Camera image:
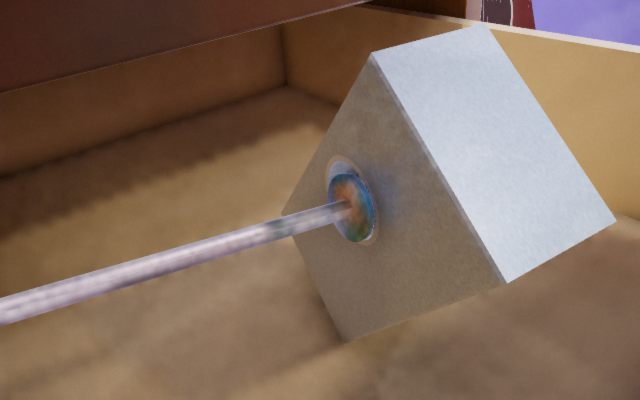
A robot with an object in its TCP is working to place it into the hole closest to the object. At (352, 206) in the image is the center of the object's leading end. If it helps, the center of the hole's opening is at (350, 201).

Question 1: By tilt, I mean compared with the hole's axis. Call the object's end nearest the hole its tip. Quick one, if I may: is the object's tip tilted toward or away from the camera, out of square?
Away
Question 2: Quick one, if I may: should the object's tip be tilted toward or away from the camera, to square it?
Toward
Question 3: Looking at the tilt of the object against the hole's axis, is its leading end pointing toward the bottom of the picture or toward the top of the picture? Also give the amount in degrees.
down, 5°
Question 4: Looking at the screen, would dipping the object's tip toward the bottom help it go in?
No
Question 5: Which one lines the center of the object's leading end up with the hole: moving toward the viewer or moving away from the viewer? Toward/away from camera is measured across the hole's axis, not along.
away
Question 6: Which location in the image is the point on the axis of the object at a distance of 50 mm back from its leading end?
(169, 261)
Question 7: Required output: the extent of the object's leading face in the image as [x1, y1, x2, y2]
[332, 172, 375, 240]
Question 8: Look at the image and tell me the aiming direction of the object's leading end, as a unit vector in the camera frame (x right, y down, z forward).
[0.83, -0.23, 0.51]
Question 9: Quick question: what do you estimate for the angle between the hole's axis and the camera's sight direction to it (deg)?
63°
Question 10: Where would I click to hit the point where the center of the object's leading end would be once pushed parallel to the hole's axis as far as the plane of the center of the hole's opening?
(367, 200)
